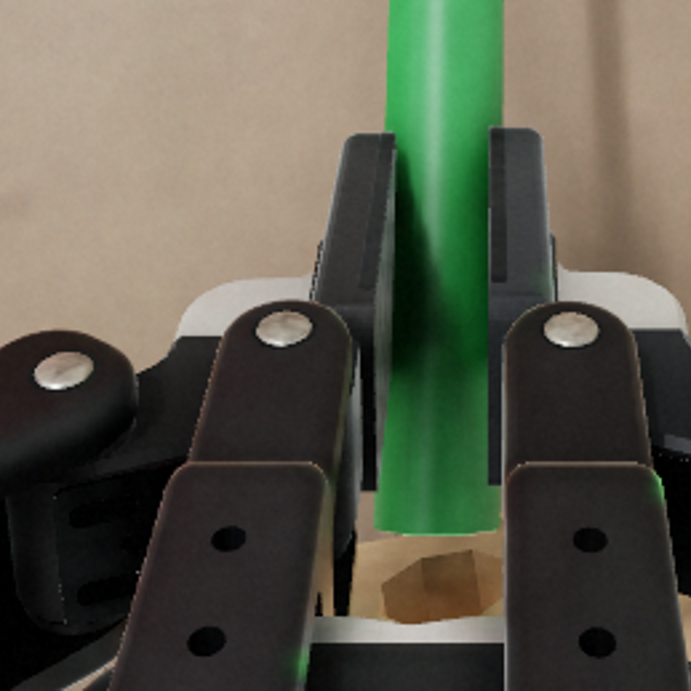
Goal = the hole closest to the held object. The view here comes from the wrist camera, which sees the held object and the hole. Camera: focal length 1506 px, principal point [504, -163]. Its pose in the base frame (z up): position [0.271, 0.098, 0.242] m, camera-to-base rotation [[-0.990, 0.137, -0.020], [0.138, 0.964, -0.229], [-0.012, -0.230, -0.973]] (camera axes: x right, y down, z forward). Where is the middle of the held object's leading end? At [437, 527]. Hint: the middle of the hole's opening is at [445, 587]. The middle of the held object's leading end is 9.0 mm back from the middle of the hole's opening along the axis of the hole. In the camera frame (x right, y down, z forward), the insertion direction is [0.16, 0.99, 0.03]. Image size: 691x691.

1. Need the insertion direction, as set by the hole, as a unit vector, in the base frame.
[-0.02, 0.97, -0.26]
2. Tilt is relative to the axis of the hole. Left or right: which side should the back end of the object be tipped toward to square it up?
Left
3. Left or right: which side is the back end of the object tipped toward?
Right
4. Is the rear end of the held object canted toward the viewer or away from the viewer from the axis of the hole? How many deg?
Away, 18 deg
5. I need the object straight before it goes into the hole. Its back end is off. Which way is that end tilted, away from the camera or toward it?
Away from the camera.
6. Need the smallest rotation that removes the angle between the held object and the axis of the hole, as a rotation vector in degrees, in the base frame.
[-19, 2, 9]
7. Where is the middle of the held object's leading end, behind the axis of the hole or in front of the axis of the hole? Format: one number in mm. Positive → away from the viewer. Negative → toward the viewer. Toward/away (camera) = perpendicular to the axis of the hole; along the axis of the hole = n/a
-4.0
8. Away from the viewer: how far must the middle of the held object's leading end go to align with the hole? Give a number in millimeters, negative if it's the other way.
4.0
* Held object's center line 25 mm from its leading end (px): [441, 293]
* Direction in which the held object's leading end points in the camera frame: [-0.01, 0.96, -0.29]
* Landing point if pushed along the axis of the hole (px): [449, 605]
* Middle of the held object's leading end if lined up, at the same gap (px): [433, 511]
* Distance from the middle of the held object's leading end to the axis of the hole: 4.0 mm
